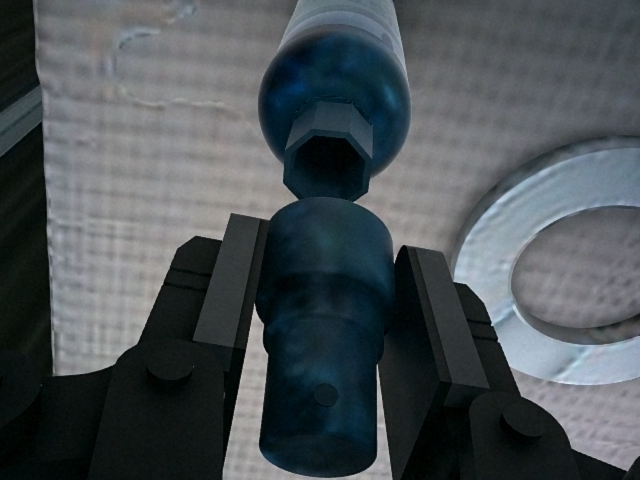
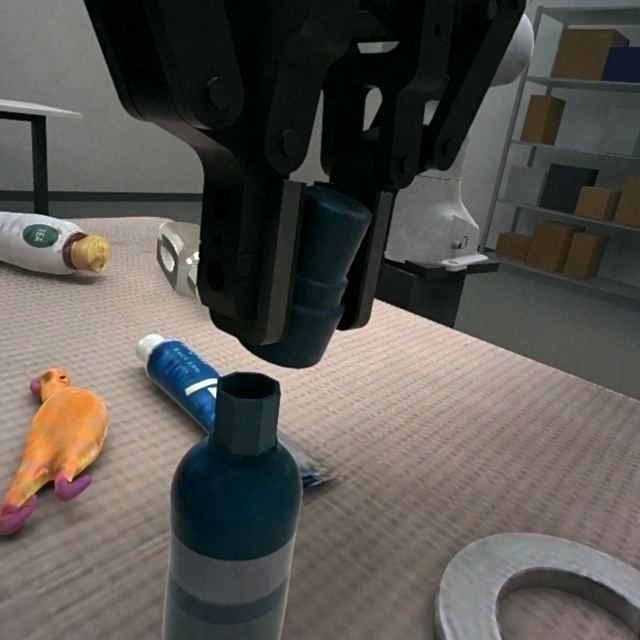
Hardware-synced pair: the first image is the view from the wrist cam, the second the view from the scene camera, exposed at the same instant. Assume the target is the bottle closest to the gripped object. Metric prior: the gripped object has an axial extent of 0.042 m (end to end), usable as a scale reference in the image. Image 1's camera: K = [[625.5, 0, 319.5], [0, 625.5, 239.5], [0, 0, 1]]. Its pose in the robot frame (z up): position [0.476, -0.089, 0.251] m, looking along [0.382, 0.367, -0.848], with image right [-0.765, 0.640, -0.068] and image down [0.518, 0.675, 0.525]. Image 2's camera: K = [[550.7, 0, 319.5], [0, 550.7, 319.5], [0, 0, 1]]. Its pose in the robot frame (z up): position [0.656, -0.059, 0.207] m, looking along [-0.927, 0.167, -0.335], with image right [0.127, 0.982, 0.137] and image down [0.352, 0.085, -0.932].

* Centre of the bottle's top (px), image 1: [326, 172]
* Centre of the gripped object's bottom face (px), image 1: [328, 241]
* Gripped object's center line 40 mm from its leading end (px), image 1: [311, 442]
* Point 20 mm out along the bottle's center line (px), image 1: [320, 221]
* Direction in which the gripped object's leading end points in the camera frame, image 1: [0.07, -0.73, 0.68]
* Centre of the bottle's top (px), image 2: [249, 385]
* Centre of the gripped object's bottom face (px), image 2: [278, 342]
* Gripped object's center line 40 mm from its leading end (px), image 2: [331, 205]
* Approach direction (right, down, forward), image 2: [-0.14, 0.93, 0.33]
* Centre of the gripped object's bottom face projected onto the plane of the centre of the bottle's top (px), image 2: [272, 393]
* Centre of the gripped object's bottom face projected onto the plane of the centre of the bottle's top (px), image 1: [332, 203]
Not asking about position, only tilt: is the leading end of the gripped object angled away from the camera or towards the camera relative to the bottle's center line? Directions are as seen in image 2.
Away
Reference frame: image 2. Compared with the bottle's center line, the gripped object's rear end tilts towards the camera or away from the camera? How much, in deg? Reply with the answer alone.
Towards, 9 degrees
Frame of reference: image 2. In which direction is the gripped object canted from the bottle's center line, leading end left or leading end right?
Left
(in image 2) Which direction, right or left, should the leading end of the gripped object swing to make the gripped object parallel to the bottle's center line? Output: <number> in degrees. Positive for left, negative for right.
-12
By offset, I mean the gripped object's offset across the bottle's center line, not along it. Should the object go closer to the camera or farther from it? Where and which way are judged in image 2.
Farther
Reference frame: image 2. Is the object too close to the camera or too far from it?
Too close
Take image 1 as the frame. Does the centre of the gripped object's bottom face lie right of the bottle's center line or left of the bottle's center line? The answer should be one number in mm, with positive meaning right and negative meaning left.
2.0
